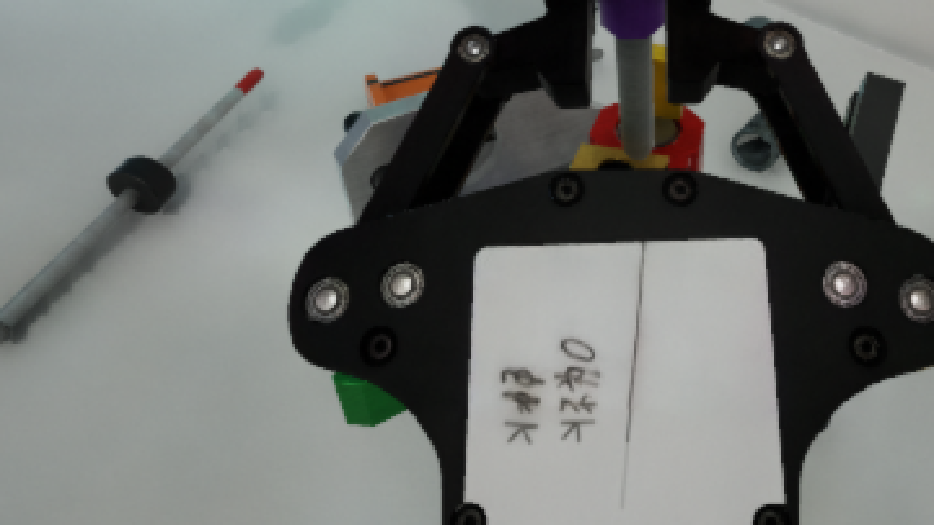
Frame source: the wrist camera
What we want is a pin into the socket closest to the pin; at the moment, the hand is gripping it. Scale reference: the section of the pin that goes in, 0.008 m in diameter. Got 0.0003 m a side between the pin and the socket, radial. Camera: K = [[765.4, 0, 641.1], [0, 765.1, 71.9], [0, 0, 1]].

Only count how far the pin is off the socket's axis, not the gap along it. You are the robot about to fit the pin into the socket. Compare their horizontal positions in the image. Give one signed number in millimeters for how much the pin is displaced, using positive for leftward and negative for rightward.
-5.7 mm
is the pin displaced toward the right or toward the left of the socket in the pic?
toward the right
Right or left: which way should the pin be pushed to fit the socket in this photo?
It should be pushed to the left.
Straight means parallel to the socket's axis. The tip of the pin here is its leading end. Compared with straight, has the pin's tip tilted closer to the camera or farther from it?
Farther from the camera.
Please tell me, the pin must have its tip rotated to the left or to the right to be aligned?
To the left.
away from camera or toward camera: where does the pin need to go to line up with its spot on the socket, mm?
toward camera, 2.3 mm
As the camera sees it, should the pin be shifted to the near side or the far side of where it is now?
the near side
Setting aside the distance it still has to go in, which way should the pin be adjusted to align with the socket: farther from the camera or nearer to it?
Nearer
